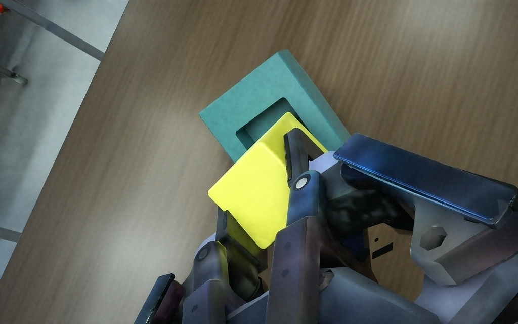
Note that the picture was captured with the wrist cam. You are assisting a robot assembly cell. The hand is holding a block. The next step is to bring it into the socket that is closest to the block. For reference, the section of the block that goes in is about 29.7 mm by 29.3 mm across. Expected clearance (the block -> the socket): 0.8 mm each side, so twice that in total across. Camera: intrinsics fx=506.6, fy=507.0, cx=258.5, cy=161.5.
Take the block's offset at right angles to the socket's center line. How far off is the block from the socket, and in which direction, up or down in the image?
4.4 mm down
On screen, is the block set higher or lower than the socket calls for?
lower
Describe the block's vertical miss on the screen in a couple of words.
Too far down
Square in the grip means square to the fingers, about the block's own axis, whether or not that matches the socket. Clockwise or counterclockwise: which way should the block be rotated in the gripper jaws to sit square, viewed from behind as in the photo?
Clockwise
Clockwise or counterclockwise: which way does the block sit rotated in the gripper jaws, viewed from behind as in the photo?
Counterclockwise
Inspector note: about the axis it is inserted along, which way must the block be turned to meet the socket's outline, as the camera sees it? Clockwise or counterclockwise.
clockwise
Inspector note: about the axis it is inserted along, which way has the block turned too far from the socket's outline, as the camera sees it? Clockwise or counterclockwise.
counterclockwise
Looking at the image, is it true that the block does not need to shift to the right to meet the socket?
Yes
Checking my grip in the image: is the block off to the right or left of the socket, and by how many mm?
Right, 6.8 mm
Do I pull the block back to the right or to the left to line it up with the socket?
left
